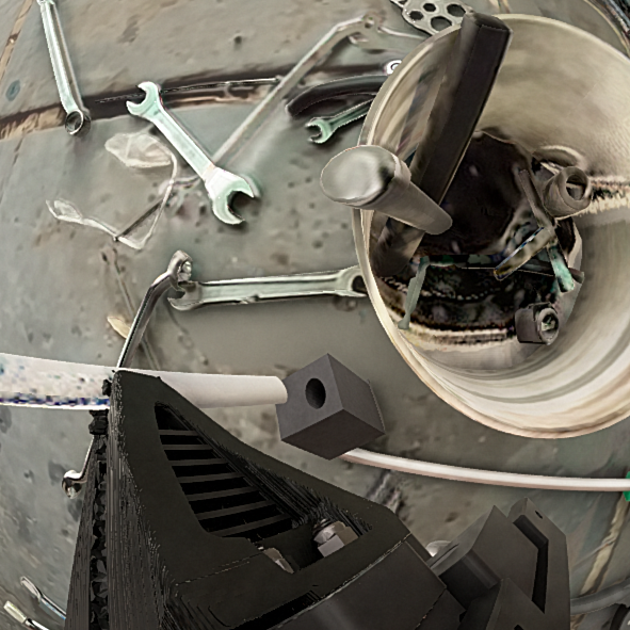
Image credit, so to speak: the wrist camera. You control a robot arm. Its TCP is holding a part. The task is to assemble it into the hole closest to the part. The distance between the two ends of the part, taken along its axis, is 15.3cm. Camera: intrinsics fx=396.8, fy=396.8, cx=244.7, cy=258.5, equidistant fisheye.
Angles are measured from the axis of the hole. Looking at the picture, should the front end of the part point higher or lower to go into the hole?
lower
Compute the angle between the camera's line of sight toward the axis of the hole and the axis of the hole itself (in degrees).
40 deg
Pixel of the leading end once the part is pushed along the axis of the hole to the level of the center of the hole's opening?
[306, 404]
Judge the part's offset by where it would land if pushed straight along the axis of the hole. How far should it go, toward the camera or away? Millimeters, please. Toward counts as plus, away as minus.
+1.0 mm
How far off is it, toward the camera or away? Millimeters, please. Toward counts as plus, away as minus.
-1.0 mm
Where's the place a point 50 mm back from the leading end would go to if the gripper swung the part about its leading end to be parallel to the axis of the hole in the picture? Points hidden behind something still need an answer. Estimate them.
[194, 338]
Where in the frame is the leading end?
[279, 389]
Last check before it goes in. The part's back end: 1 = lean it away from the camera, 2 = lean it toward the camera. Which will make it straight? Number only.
1
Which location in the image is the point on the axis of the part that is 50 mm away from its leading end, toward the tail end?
[199, 390]
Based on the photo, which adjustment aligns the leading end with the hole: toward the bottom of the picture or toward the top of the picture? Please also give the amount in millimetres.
up, 6.9 mm
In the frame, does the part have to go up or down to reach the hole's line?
It has to go up in the frame.
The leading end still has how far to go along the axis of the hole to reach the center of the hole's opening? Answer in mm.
20.4 mm
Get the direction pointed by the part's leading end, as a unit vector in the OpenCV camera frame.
[0.60, 0.25, 0.76]
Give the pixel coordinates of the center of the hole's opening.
[315, 393]
